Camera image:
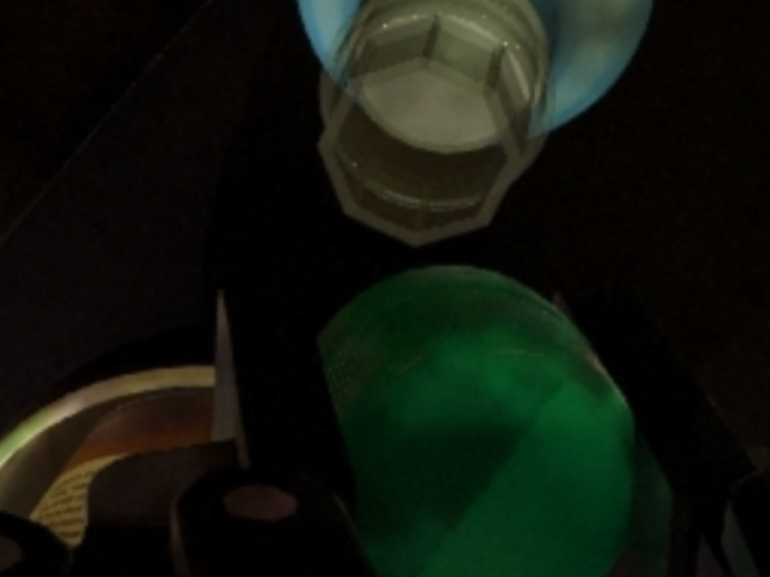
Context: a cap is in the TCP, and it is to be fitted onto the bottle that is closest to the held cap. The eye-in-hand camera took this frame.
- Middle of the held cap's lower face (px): (442,405)
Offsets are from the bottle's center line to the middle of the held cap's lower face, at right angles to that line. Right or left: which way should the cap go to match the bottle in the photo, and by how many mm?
Left, 7.7 mm
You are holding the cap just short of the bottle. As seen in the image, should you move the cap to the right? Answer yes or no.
No
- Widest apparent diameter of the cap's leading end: 295 px
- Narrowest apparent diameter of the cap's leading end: 273 px
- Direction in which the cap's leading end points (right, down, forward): [-0.04, -0.24, 0.97]
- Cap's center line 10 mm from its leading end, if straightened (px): (430,464)
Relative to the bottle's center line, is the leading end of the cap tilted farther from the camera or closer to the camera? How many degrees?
11.1° farther
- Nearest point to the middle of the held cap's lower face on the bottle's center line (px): (370,313)
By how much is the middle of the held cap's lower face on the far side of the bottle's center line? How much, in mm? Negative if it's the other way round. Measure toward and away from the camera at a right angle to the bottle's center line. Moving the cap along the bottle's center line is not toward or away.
6.8
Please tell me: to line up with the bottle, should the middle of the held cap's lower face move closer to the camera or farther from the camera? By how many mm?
6.8 mm closer
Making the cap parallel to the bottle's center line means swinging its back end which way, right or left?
Left
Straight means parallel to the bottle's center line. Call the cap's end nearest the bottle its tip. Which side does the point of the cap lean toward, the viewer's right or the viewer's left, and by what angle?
The viewer's left, 13.4°
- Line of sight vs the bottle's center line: 21.6°
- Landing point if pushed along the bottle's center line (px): (477,230)
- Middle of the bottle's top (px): (418,153)
